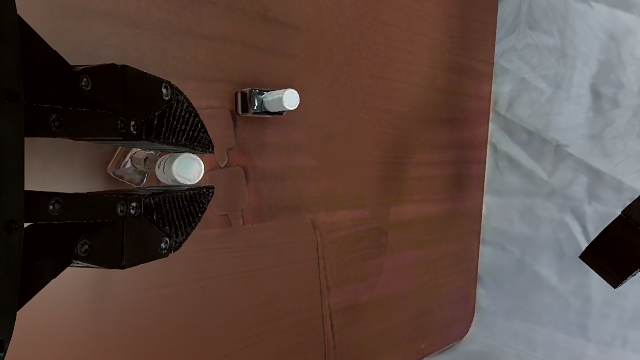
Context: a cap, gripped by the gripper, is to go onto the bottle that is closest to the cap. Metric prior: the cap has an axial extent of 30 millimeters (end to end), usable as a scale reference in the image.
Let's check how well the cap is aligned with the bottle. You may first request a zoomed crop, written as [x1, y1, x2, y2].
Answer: [110, 110, 210, 210]
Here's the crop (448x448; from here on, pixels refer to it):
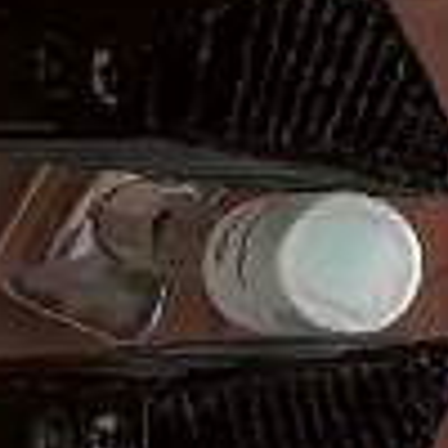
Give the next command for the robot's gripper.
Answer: Swing the cap's tail end 5 deg toward the bottom of the picture, pivoting on its leading end. Move the cap 1.9 mm left and 1.7 mm toward the top of the picture. Then push it straight on.
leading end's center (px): (273, 266)
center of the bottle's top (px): (185, 234)
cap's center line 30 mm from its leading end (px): (351, 264)
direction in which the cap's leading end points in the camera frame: [-0.60, -0.02, 0.80]
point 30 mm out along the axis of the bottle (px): (244, 249)
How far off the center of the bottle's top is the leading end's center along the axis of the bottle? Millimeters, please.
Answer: Can't tell exactly from nearly end-on: probably 24 to 50 mm. A look from the side would help.
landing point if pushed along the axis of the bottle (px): (200, 246)
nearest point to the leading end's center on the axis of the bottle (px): (256, 252)
